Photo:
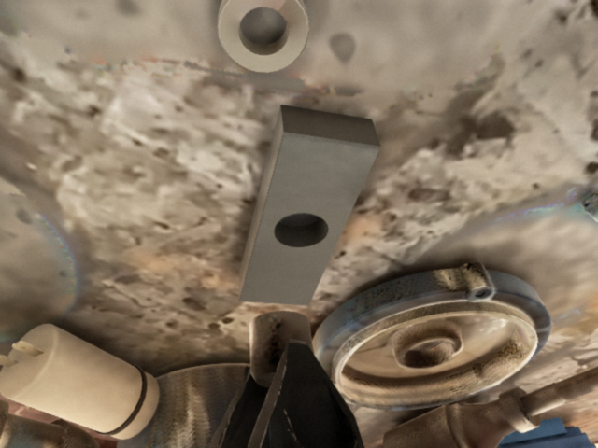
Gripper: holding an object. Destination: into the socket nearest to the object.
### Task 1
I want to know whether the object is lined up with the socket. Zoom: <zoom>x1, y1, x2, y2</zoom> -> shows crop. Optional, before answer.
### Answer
<zoom>170, 200, 390, 420</zoom>
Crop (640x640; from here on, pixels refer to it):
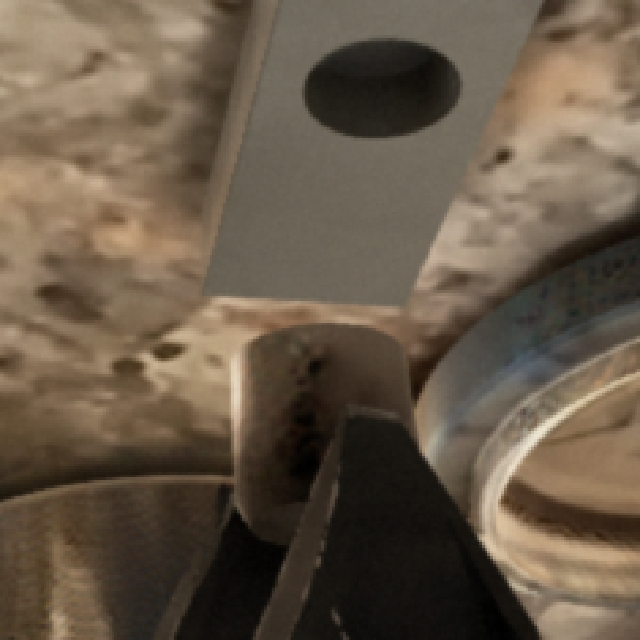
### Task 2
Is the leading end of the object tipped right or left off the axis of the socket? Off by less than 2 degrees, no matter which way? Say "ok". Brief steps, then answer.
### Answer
Leading end at [318, 360]
10 mm back along its center line: [325, 458]
If it were straight, that would be at [325, 453]
The difference has a component of 0.5 px left
At about 10.64 px/mm, that's 0.5 / 10.64 = 0.0 mm
Its tail end leans asin(0.0 / 10) = 0° that way
Answer: ok
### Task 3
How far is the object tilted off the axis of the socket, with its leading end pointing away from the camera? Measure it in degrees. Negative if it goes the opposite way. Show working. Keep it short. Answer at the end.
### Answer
If it were straight, the object would be seen about 59° from end-on
It's seen about 65° from end-on
Its tail end leans 65 - 59 = 6° away from the camera, so its leading end points toward the camera
Answer: -6
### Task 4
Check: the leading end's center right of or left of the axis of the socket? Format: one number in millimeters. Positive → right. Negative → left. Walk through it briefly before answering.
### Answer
Leading end at [318, 360], socket at [382, 90]
Gap along the axis ≈ 34.9 mm
Pushed straight in, it lands at [301, 98]
Its miss has a component of 81.9 px left
Scale that way ≈ 8.63 px/mm
Offset = 81.9 / 8.63 = 9.5 mm
Answer: -9.5
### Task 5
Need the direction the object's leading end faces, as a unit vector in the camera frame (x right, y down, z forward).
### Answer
[-0.09, -0.80, 0.60]
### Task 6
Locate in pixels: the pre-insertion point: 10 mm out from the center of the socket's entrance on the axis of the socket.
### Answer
[391, 157]
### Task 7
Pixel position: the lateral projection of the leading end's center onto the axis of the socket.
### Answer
[414, 351]
